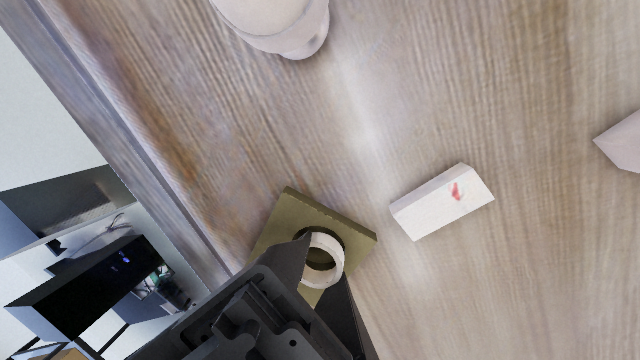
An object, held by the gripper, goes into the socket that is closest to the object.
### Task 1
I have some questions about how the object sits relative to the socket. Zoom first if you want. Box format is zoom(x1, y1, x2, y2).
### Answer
zoom(270, 210, 370, 310)
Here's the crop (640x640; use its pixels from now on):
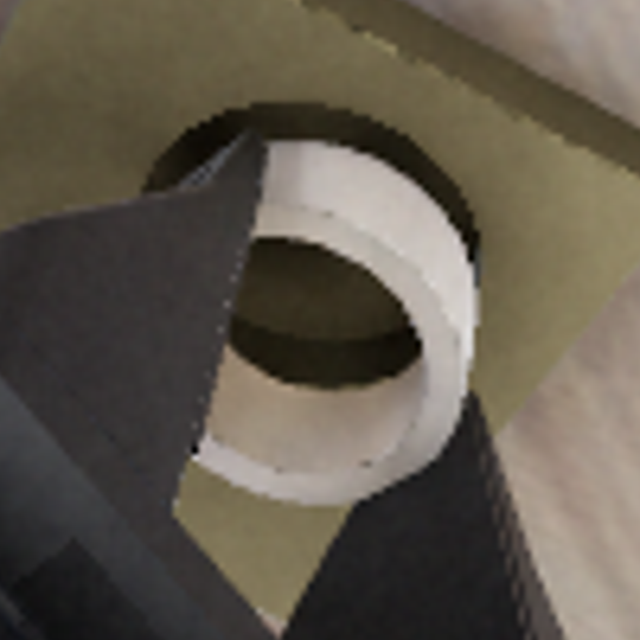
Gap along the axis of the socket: 4.1 mm
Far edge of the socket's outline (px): [279, 383]
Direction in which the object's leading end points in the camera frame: [0.20, -0.25, 0.95]
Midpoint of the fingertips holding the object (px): [335, 299]
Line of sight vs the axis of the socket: 40.3 deg
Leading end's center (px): [316, 284]
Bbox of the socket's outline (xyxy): [135, 102, 481, 386]

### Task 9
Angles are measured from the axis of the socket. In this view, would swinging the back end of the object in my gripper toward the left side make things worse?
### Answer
Yes

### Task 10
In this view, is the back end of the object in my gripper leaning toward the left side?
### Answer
Yes
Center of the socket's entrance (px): [305, 251]

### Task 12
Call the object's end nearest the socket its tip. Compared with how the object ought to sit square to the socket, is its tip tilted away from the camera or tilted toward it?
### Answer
Away from the camera

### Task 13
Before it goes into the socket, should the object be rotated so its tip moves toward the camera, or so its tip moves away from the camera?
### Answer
It should be rotated so its tip moves toward the camera.
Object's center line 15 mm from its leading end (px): [290, 358]
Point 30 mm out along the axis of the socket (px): [268, 430]
